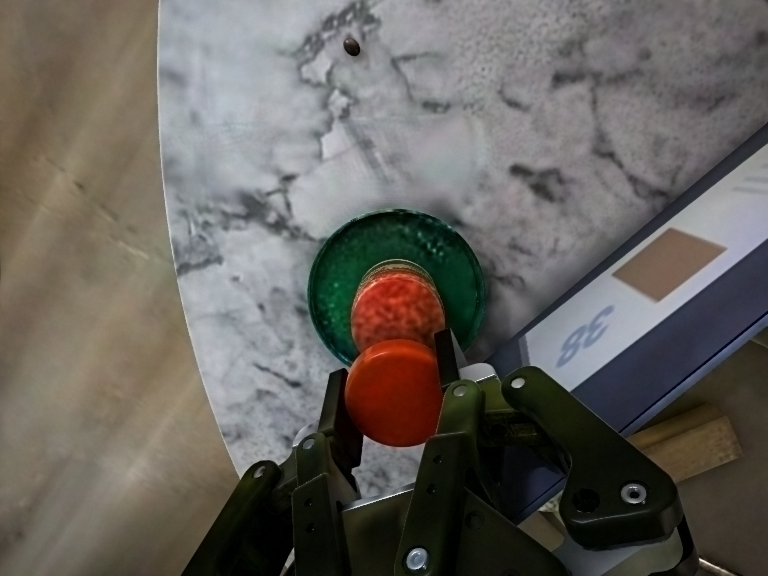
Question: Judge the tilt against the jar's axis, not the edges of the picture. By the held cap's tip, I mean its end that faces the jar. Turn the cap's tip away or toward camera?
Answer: away
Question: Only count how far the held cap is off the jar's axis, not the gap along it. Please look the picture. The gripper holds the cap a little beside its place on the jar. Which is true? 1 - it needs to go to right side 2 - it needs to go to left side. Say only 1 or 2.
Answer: 2
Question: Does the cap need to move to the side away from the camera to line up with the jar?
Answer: No
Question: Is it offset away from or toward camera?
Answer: Away
